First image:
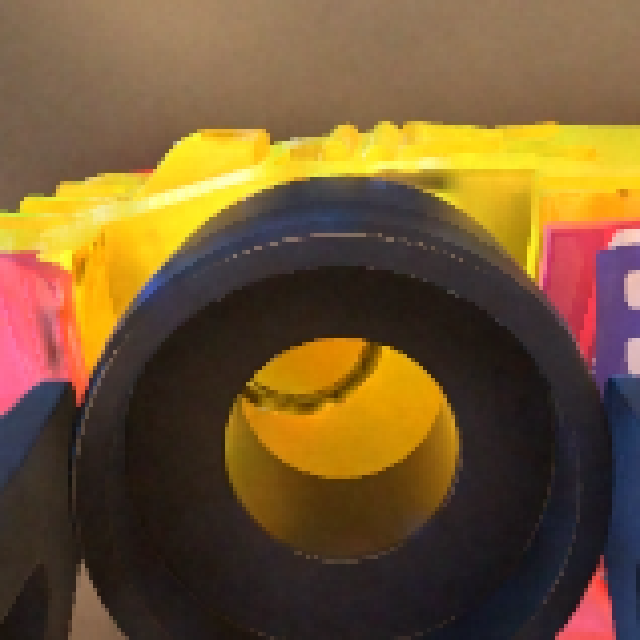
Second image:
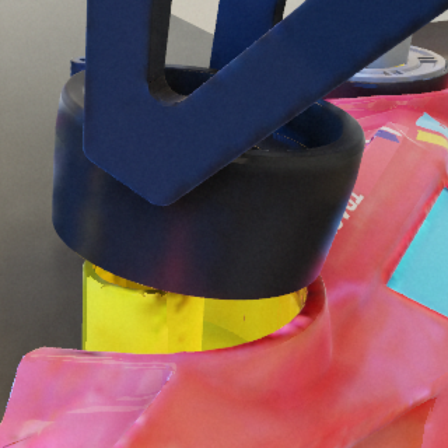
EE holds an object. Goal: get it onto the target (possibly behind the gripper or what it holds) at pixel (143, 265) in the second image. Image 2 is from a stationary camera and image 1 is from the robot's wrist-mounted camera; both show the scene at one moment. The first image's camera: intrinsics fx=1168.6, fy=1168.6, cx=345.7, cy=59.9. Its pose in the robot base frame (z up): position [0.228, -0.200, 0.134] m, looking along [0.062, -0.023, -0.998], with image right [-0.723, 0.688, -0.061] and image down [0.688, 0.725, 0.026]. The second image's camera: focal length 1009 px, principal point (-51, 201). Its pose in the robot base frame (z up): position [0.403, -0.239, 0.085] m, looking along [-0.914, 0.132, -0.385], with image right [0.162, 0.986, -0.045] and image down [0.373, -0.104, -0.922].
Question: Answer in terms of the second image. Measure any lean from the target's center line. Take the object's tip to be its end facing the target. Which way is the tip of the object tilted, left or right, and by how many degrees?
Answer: Left, 8 degrees
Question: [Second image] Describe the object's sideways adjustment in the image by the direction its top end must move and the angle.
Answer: Left, 8°
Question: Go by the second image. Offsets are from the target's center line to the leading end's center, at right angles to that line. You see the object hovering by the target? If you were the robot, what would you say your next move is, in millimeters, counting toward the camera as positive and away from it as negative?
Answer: +3.2 mm
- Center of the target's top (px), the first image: (294, 325)
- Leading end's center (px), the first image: (341, 380)
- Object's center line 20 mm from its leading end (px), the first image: (341, 476)
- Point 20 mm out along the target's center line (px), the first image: (271, 380)
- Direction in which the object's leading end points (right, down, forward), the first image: [-0.01, -0.15, 0.99]
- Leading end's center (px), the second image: (183, 235)
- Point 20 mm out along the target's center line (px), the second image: (147, 152)
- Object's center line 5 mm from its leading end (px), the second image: (189, 208)
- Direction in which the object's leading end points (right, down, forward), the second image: [-0.09, 0.91, 0.40]
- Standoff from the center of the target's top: 4.3 mm
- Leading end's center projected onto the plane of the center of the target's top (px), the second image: (182, 259)
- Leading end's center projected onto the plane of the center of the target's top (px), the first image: (343, 368)
